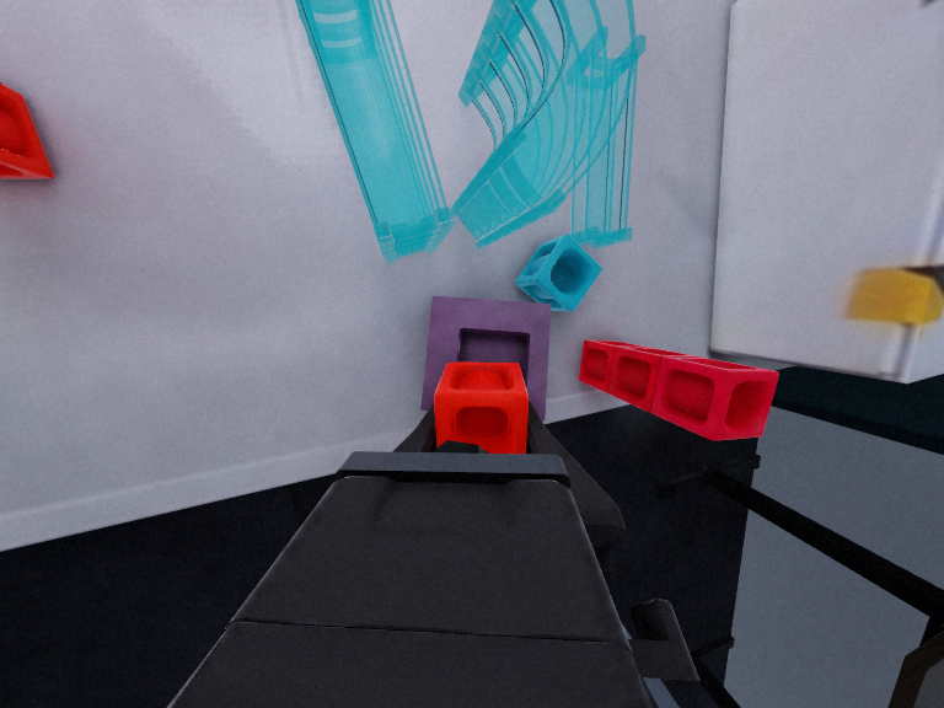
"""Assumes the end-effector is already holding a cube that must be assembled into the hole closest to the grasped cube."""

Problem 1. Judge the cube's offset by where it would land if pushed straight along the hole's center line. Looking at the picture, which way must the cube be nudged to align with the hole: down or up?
Up
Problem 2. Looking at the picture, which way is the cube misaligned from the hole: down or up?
Down
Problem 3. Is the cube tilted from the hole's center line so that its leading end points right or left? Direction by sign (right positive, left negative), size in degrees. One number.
1
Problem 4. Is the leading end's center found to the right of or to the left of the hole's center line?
Left
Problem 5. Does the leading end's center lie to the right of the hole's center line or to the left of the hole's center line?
Left
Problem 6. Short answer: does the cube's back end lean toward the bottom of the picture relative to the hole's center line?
Yes
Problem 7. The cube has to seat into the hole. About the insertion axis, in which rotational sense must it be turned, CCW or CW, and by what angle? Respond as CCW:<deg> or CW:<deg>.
CW:4
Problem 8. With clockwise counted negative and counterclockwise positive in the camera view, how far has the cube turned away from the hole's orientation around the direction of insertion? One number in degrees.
+4°
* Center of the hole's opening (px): (492, 365)
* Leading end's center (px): (482, 394)
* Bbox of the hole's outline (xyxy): [453, 327, 530, 405]
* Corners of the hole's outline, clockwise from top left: (459, 327), (530, 332), (525, 405), (453, 398)
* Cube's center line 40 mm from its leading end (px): (481, 431)
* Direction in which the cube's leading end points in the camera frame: [0.06, -0.33, 0.94]
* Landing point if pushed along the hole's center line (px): (483, 393)
